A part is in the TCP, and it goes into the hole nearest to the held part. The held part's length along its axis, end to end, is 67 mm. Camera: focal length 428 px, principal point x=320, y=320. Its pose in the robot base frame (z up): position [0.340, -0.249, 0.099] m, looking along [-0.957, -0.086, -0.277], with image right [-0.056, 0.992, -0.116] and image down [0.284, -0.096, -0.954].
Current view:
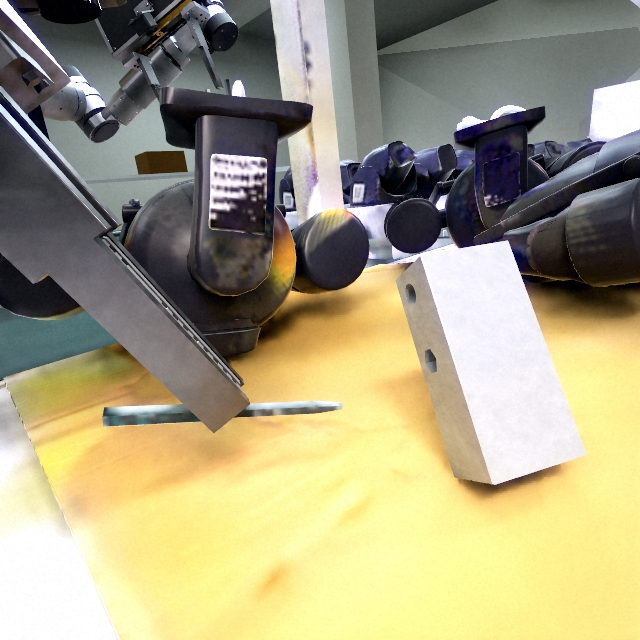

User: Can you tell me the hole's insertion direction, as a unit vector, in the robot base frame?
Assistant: [-0.34, 0.94, 0.00]
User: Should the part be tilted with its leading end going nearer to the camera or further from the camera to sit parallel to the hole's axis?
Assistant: Nearer
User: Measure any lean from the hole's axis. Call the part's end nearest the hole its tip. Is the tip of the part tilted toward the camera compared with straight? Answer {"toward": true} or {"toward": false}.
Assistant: {"toward": false}
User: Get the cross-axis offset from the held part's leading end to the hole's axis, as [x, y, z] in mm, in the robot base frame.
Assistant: [-1.8, -0.7, 7.1]
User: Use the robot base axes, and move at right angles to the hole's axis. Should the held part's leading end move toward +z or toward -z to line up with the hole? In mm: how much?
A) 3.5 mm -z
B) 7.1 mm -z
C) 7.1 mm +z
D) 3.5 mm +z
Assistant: C
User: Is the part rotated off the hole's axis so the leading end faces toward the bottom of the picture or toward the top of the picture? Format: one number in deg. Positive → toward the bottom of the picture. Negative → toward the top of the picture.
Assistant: 10
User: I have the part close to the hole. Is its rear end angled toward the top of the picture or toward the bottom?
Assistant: Top
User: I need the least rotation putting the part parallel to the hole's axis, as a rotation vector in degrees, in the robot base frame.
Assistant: [11, 4, 1]
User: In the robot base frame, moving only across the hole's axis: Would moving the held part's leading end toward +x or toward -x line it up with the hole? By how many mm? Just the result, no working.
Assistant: 1.8 mm -x
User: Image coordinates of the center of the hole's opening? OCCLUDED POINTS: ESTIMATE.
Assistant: x=430, y=361
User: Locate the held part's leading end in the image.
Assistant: x=341, y=406
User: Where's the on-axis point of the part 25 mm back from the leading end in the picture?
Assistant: x=261, y=410
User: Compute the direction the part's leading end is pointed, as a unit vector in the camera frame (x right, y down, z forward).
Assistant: [0.96, 0.01, 0.28]
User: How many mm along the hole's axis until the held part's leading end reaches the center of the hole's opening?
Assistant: 32.7 mm
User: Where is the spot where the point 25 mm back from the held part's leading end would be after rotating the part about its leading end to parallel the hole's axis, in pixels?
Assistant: x=262, y=425
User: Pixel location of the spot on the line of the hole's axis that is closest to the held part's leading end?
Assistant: x=337, y=382
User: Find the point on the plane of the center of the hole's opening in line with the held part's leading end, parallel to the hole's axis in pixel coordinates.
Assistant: x=434, y=382
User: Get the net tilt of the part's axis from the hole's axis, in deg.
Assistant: 11
